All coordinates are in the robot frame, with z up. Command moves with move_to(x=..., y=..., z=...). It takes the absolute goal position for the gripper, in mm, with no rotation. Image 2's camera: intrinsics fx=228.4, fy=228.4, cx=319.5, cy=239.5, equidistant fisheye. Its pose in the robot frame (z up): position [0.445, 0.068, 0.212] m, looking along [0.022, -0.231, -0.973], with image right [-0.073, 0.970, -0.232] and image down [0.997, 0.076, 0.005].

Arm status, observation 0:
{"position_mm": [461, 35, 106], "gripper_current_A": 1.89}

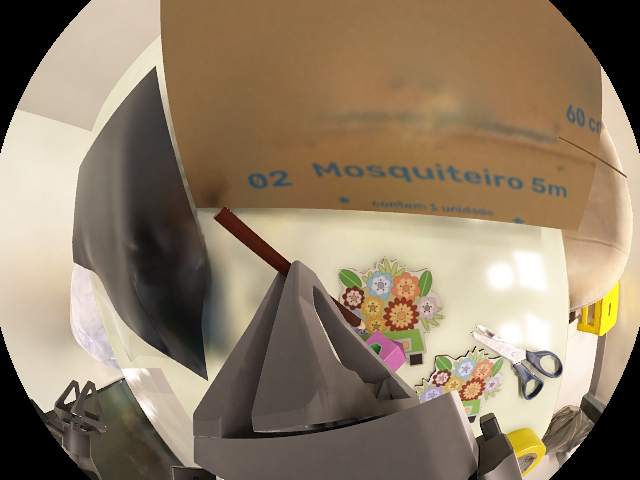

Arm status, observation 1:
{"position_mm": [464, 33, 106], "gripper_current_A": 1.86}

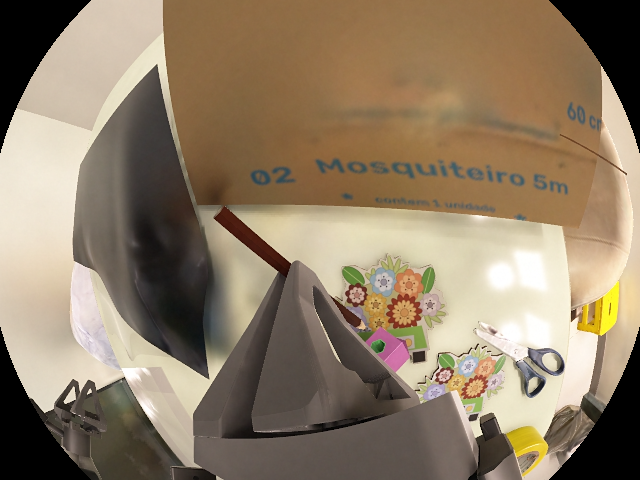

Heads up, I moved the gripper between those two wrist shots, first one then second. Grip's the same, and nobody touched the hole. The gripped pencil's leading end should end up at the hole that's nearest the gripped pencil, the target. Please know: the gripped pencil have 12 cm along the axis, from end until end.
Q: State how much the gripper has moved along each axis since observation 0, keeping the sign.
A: [3, -2, 0]

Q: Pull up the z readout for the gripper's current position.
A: 106 mm

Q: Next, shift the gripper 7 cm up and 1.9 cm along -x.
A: move_to(x=445, y=33, z=176)

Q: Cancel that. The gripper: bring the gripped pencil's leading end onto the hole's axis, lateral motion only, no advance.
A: move_to(x=466, y=34, z=109)
